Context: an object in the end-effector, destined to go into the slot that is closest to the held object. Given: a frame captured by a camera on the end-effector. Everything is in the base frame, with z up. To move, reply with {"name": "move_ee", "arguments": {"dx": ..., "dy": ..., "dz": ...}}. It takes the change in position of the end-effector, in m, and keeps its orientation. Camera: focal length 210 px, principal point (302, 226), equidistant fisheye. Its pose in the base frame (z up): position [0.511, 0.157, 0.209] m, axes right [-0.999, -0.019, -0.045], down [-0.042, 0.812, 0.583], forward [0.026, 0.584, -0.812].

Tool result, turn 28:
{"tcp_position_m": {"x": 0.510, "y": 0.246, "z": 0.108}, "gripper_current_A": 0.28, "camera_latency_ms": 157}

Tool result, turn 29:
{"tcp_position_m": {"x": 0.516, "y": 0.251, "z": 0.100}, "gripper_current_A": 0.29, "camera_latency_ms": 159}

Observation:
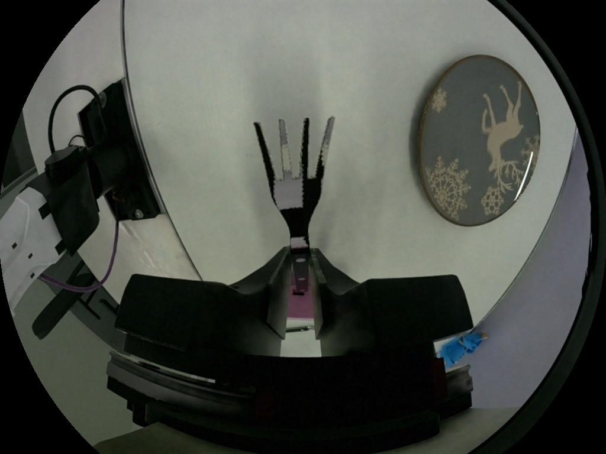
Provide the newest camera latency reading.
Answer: 159 ms
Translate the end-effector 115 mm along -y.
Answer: {"name": "move_ee", "arguments": {"dx": 0.000, "dy": -0.115, "dz": 0.000}}
